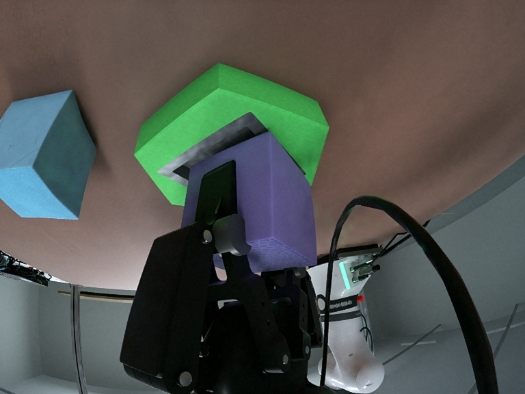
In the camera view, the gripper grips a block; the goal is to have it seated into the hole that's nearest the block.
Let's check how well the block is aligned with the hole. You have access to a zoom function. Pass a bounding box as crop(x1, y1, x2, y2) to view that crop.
crop(80, 50, 340, 310)
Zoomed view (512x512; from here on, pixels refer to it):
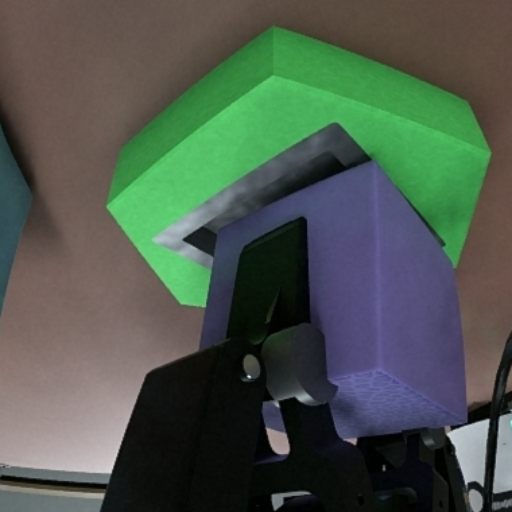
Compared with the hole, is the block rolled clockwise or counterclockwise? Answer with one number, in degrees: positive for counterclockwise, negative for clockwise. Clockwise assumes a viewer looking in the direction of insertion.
-1
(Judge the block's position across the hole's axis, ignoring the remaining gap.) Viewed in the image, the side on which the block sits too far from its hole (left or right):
Right
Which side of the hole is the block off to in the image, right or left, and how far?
Right, 12.0 mm
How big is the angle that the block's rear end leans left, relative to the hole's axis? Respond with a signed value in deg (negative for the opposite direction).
8
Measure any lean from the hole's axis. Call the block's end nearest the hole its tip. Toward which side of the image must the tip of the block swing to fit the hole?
Left
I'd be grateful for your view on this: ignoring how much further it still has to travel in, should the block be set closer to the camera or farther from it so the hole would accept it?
farther
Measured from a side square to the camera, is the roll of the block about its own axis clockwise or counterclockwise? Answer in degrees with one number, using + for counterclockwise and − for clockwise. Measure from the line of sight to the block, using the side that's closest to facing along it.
33
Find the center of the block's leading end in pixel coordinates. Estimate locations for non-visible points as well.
(341,245)
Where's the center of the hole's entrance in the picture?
(306,240)
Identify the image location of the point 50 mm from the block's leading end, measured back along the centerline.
(338,385)
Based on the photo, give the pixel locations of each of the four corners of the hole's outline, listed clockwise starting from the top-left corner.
(180,239), (328,149), (421,244), (293,299)
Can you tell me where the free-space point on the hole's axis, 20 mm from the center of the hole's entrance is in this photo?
(311,289)
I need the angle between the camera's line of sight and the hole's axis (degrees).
55 degrees
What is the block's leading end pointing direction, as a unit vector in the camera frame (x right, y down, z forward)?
[0.00, -0.87, 0.50]
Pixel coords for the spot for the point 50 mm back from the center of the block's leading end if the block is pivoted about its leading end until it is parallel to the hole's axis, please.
(361,385)
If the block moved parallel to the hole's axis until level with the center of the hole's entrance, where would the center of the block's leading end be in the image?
(339,230)
